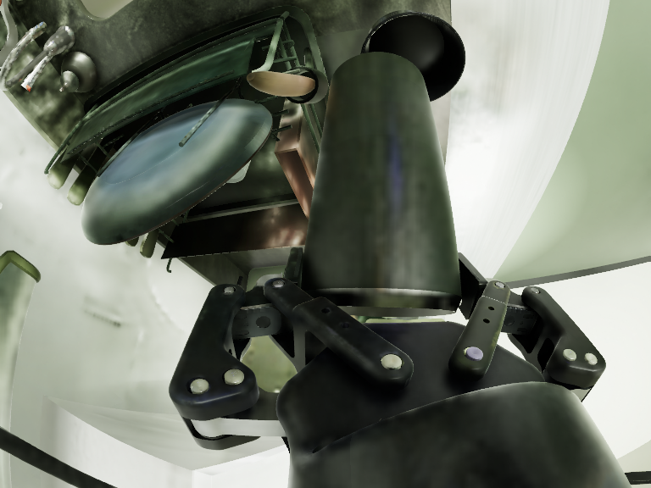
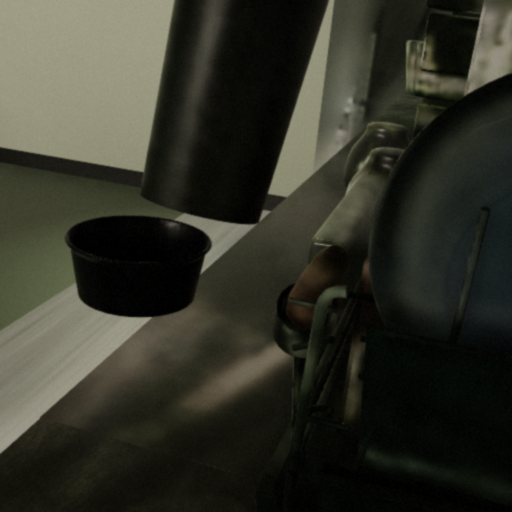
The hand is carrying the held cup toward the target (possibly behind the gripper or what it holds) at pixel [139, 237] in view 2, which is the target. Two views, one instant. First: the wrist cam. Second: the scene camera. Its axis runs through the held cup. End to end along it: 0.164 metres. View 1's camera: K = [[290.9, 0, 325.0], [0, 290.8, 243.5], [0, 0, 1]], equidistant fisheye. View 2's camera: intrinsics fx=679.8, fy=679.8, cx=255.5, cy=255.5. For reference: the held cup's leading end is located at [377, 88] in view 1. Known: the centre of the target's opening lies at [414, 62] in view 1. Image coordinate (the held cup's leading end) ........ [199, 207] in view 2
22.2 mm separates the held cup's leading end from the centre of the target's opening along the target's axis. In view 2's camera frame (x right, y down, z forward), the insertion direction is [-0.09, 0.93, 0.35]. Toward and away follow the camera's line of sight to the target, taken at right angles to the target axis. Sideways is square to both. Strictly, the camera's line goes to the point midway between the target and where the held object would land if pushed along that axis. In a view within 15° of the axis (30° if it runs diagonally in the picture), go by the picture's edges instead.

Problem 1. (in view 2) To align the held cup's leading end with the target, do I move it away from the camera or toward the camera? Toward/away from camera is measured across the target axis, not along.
Away
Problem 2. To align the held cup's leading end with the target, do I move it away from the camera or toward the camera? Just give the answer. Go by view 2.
Away
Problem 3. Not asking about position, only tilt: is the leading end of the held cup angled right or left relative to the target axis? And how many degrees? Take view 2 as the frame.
Left, 10°
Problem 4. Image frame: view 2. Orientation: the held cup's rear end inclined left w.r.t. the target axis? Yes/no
No
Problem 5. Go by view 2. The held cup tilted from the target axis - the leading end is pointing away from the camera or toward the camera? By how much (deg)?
Toward, 9°
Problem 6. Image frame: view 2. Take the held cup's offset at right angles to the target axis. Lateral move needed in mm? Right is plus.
-34 mm
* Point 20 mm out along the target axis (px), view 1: [420, 72]
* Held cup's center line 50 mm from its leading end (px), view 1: [380, 139]
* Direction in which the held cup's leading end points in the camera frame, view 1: [0.06, -0.95, 0.30]
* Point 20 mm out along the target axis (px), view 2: [140, 205]
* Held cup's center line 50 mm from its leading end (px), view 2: [219, 123]
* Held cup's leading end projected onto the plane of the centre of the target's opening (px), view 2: [197, 243]
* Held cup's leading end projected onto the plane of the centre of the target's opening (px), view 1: [374, 76]
